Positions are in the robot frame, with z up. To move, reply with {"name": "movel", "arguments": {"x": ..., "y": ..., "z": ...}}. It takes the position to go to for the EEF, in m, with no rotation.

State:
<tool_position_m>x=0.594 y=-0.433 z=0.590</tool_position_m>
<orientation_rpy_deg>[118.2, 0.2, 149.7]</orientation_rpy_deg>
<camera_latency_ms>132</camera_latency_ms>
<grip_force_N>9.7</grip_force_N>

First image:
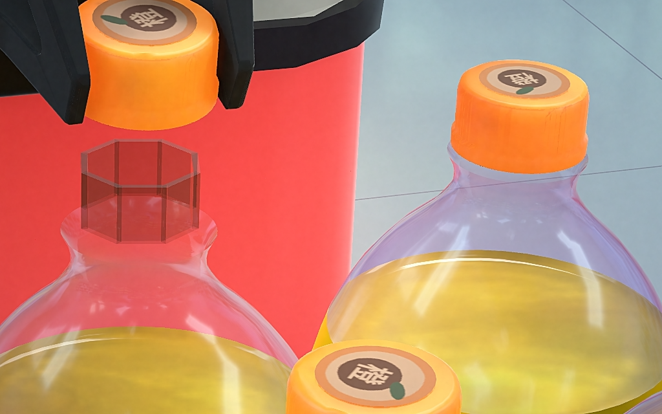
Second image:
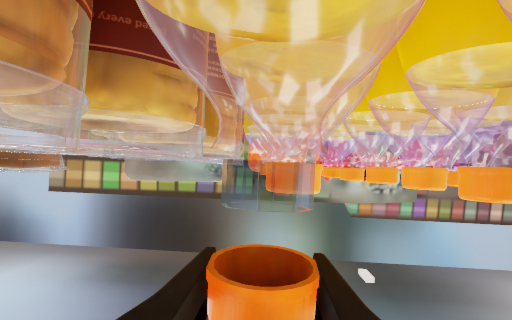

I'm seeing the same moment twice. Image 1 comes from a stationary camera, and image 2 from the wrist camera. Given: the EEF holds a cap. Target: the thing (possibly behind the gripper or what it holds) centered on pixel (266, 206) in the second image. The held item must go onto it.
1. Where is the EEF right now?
x=0.594 y=-0.433 z=0.590
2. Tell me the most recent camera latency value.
132 ms
